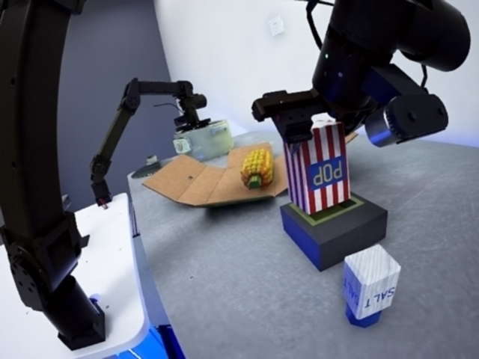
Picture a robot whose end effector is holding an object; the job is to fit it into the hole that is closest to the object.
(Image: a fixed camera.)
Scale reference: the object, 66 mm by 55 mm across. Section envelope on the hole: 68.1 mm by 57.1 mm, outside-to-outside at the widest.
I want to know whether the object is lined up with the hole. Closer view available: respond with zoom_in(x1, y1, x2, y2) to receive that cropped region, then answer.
zoom_in(270, 120, 400, 250)
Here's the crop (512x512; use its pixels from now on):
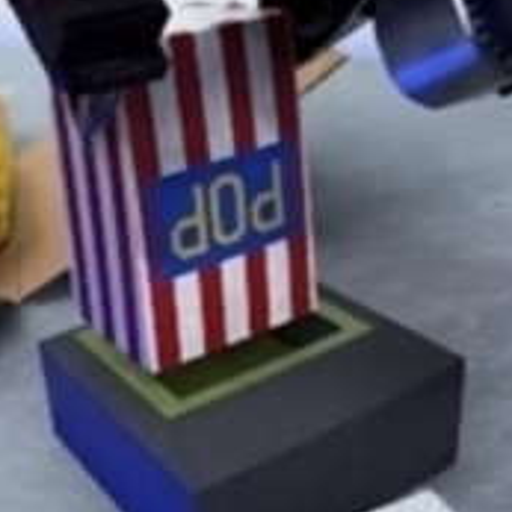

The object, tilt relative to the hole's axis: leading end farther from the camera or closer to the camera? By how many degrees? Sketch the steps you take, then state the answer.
If it were straight, the object would be seen about 63° from end-on
It's seen about 63° from end-on
Its back end leans 63 - 63 = 0°
Answer: 0°

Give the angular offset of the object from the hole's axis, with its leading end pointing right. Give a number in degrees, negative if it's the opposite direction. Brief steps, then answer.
Leading end at x=193, y=312
50 mm back along its center line: x=180, y=174
If it were straight, that would be at x=177, y=175
The difference has a component of 2.5 px right
At about 3.04 px/mm, that's 2.5 / 3.04 = 0.8 mm
Its back end leans asin(0.8 / 50) = 1° that way, so its leading end points left
Answer: -1

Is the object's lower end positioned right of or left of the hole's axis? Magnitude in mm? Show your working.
Leading end at x=193, y=312, hole at x=220, y=332
Gap along the axis ≈ 9.9 mm
Pushed straight in, it lands at x=196, y=337
Its miss has a component of 24.9 px left
Scale that way ≈ 2.82 px/mm
Offset = 24.9 / 2.82 = 8.8 mm
Answer: left, 8.8 mm

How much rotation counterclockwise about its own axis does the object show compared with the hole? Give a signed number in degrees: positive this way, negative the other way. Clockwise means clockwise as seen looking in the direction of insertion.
0

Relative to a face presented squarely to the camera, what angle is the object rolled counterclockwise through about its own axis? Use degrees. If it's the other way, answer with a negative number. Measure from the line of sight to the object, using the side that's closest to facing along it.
30

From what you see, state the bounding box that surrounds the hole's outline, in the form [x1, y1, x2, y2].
[99, 277, 345, 400]

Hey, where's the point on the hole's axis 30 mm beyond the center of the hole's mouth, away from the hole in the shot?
x=213, y=254

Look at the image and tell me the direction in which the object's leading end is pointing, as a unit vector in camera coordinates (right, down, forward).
[0.21, 0.92, 0.32]
